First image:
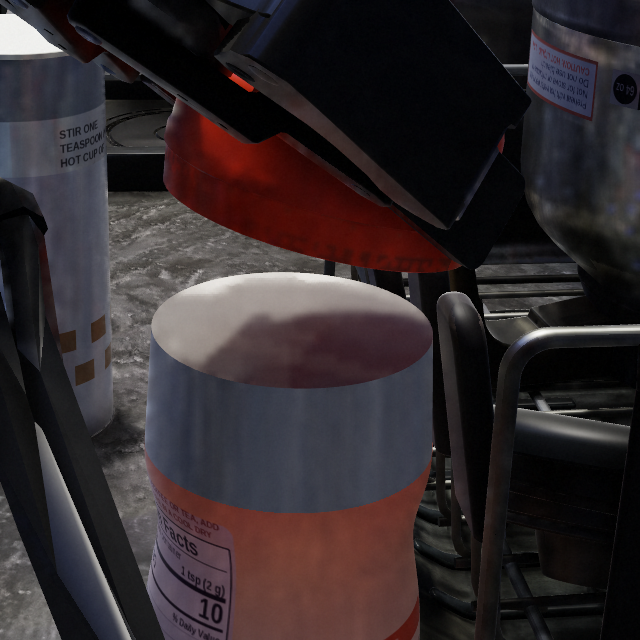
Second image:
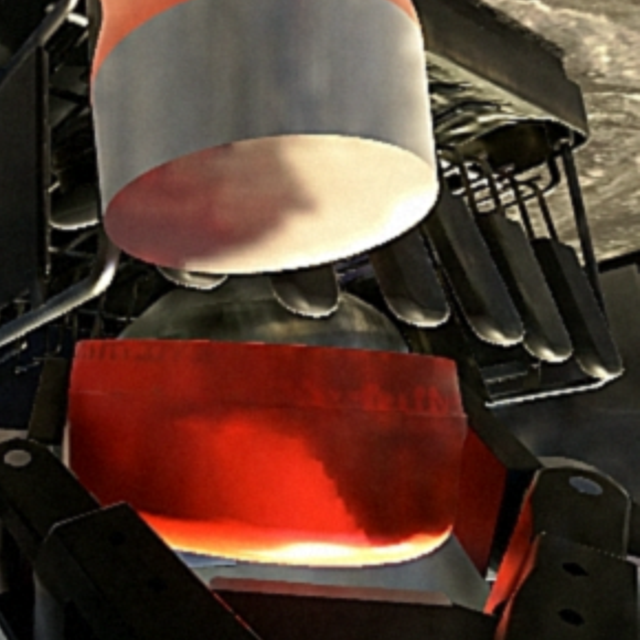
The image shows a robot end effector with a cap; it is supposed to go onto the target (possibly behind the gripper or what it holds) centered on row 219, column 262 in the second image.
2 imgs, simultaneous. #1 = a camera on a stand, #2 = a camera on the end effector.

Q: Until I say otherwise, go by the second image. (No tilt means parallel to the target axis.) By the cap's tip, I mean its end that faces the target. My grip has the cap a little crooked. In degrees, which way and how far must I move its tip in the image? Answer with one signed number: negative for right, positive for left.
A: 7°
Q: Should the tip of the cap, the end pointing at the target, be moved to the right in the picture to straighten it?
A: No
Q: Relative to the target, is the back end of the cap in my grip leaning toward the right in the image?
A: No
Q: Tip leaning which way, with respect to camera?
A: Toward the camera.
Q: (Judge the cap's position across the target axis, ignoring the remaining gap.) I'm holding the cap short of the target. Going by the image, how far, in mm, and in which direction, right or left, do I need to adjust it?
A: 3.9 mm, right
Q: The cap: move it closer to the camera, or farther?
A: Closer
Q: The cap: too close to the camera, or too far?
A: Too far
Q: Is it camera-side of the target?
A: No.
